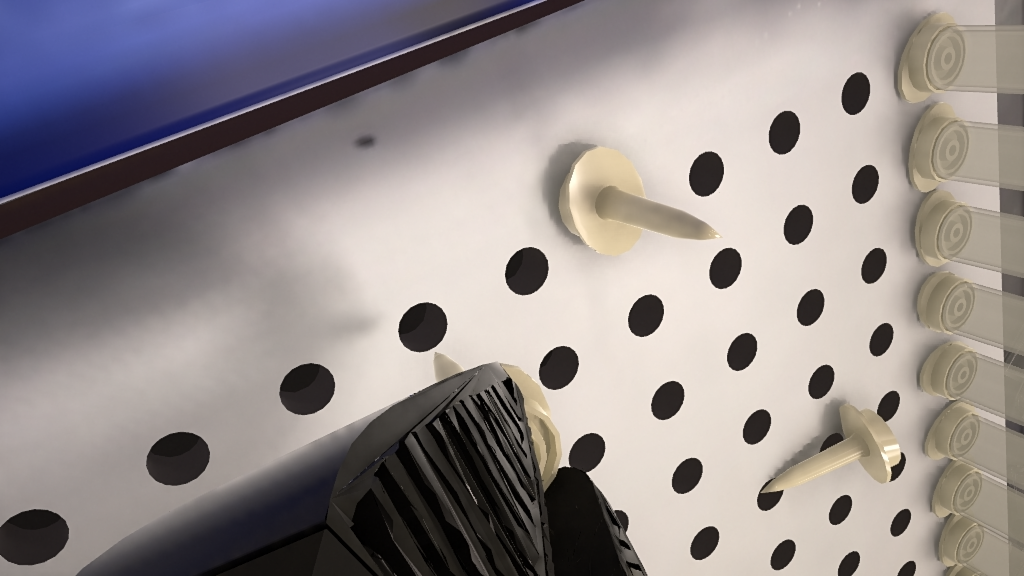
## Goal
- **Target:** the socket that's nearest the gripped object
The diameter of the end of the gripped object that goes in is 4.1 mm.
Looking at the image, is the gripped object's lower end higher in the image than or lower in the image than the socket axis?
Higher

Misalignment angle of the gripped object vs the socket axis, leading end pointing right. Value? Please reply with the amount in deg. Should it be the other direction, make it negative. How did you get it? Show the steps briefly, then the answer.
Leading end at (434, 351)
10 mm back along its center line: (449, 375)
If it were straight, that would be at (458, 372)
The difference has a component of 9.0 px left
At about 5.7 px/mm, that's 9.0 / 5.7 = 1.6 mm
Its tail end leans asin(1.6 / 10) = 9° that way, so its leading end points right
=> +9
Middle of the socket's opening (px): (423, 327)
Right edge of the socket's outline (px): (447, 323)
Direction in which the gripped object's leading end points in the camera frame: [-0.32, -0.31, 0.90]
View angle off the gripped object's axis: 27 degrees

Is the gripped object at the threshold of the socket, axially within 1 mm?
No
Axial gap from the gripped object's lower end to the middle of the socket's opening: 14.6 mm
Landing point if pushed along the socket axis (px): (405, 326)
